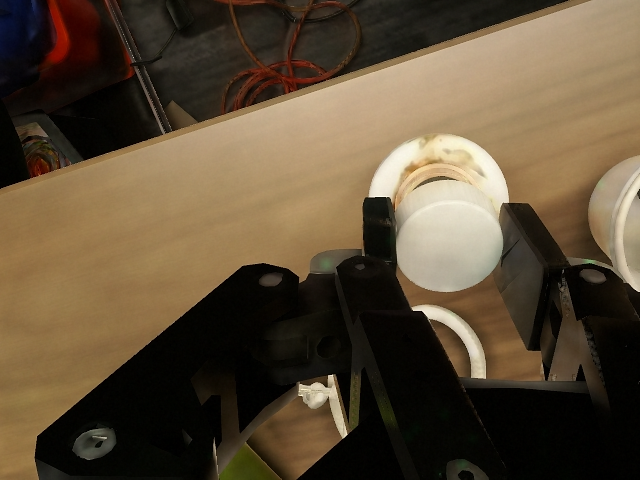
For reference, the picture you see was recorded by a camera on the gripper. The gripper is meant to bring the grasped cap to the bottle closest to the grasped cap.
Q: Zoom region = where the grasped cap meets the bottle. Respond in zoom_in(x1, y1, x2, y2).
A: zoom_in(340, 130, 510, 300)
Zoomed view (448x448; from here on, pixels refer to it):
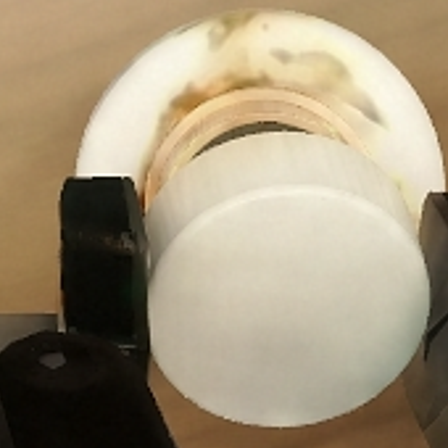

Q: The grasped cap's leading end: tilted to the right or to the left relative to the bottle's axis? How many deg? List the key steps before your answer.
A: Leading end at (273, 254)
10 mm back along its center line: (285, 307)
If it were straight, that would be at (277, 268)
The difference has a component of 9.4 px to the right
At about 10.92 px/mm, that's 9.4 / 10.92 = 0.9 mm
Its tail end leans asin(0.9 / 10) = 5° that way, so its leading end points to the left
So: Left, 5 deg

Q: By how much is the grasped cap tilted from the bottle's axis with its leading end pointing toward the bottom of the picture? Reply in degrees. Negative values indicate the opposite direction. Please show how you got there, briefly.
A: Leading end at (273, 254)
10 mm back along its center line: (285, 307)
If it were straight, that would be at (277, 268)
The difference has a component of 39.5 px toward the bottom of the picture
At about 10.61 px/mm, that's 39.5 / 10.61 = 3.7 mm
Its tail end leans asin(3.7 / 10) = 22° that way, so its leading end points toward the top of the picture
So: -22

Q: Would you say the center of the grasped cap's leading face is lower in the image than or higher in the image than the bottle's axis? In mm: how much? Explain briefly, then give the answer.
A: Leading end at (273, 254), bottle at (265, 214)
Gap along the axis ≈ 8.6 mm
Pushed straight on, it lands at (269, 243)
Its miss has a component of 28.9 px toward the bottom of the picture
Scale that way ≈ 9.62 px/mm
Offset = 28.9 / 9.62 = 3.0 mm
So: Lower, 3.0 mm
